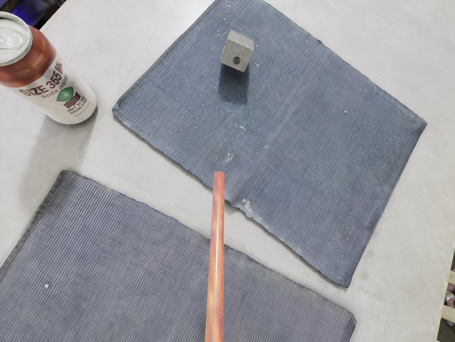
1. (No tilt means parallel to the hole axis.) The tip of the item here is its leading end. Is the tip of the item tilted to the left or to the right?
The tip is tilted to the left.

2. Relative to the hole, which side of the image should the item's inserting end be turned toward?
Right

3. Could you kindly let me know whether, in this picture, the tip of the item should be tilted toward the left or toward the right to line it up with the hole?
The tip should be tilted toward the right.

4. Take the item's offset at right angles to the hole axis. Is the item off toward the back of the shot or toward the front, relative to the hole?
Toward the back

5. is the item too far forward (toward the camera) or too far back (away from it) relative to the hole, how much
too far back, 2.8 mm

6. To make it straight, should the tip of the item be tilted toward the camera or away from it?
The tip should be tilted 2° toward the camera.

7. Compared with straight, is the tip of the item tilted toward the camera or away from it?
The tip is tilted 2° away from the camera.

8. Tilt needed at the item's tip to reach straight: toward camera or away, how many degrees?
Toward, 2°
